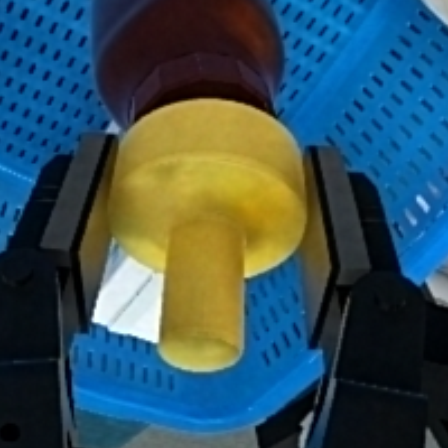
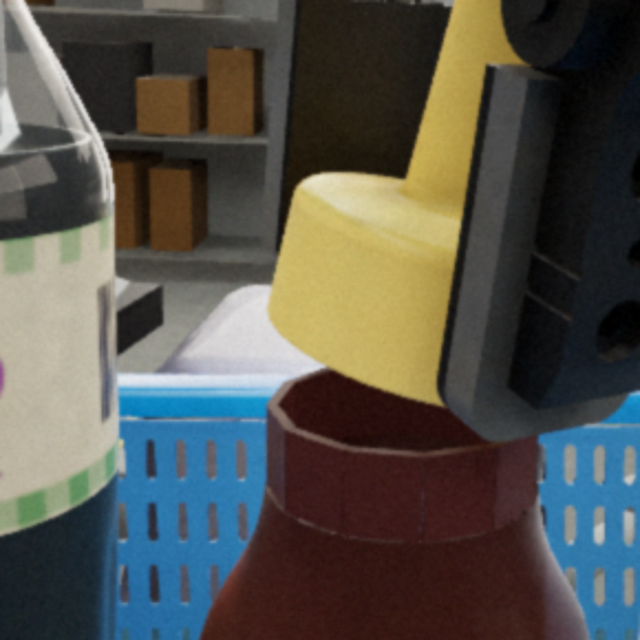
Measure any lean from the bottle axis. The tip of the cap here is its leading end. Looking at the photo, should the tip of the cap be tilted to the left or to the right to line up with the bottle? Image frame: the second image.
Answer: To the right.

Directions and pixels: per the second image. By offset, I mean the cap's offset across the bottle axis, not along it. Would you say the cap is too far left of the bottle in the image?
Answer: No

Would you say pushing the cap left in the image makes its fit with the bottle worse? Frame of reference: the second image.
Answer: No

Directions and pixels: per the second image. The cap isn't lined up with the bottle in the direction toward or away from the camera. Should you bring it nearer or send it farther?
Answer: Nearer

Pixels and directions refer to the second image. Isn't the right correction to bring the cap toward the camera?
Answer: Yes
